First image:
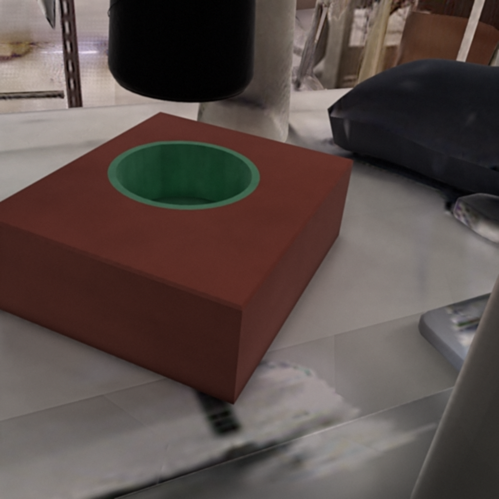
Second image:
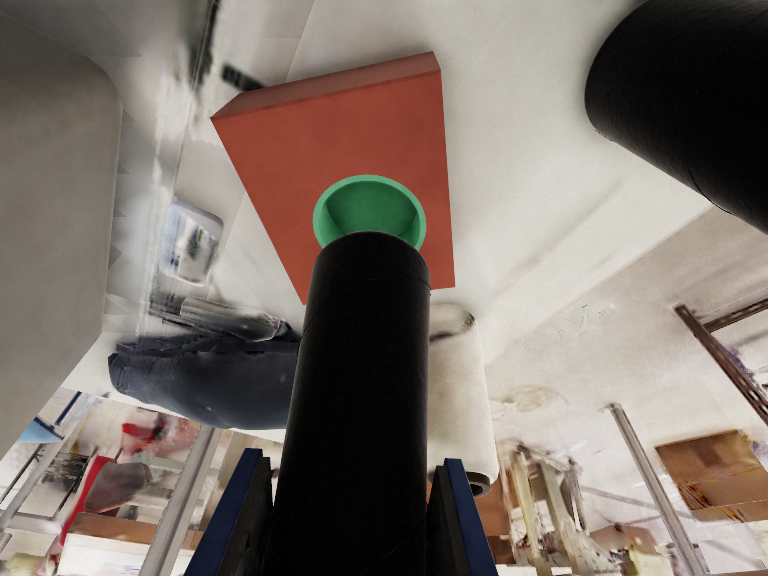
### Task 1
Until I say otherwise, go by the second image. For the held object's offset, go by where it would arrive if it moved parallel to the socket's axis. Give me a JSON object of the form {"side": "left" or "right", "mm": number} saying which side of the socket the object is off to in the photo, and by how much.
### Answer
{"side": "right", "mm": 2.5}
